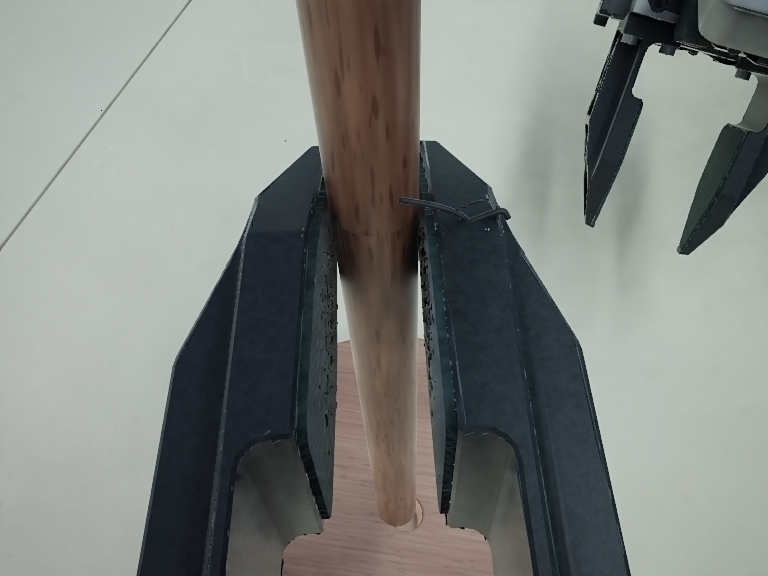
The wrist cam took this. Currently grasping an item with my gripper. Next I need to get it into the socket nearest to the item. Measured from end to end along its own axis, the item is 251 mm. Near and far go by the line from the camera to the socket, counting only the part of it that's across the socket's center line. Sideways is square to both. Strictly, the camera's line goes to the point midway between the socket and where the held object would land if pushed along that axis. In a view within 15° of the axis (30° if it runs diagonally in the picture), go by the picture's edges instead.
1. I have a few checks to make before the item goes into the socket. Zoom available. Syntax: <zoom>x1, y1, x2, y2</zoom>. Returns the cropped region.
<zoom>300, 396, 480, 576</zoom>
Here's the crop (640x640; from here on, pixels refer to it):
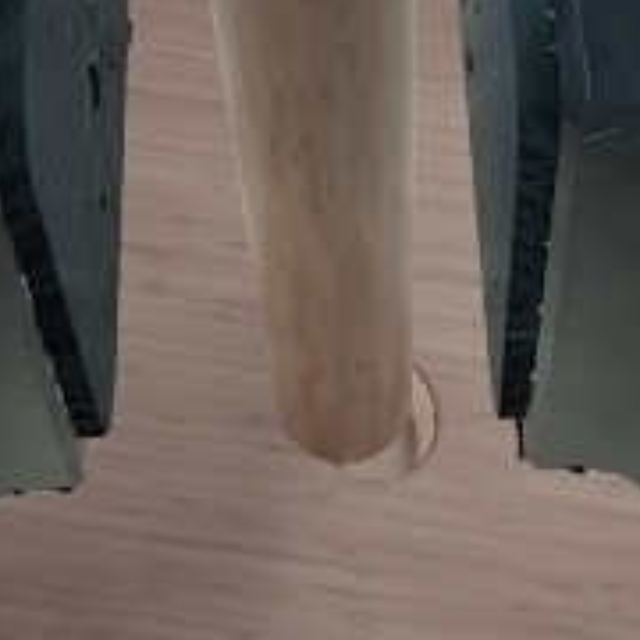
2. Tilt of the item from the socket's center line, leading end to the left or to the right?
right
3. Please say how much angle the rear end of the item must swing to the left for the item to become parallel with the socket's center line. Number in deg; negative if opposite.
-7
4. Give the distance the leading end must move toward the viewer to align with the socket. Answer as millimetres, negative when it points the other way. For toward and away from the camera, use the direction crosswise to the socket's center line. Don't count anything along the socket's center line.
-11.5
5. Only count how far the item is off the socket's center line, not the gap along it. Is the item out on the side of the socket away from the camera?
No
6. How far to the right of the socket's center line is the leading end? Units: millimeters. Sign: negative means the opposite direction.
-3.2
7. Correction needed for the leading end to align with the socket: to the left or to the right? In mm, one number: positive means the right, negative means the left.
3.2
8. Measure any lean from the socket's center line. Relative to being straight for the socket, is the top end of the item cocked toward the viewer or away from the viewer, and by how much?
Toward the viewer, 6°
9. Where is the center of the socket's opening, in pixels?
(373, 413)
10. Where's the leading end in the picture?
(343, 395)
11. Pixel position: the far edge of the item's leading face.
(374, 333)
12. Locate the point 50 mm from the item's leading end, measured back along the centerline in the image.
(329, 206)
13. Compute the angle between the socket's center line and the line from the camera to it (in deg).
18°
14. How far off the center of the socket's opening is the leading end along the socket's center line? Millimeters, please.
35.0 mm
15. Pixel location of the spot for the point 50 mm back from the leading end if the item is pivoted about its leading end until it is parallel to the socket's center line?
(443, 188)
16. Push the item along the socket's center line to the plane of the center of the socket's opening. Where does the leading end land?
(293, 499)
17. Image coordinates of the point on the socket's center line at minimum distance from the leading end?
(432, 300)
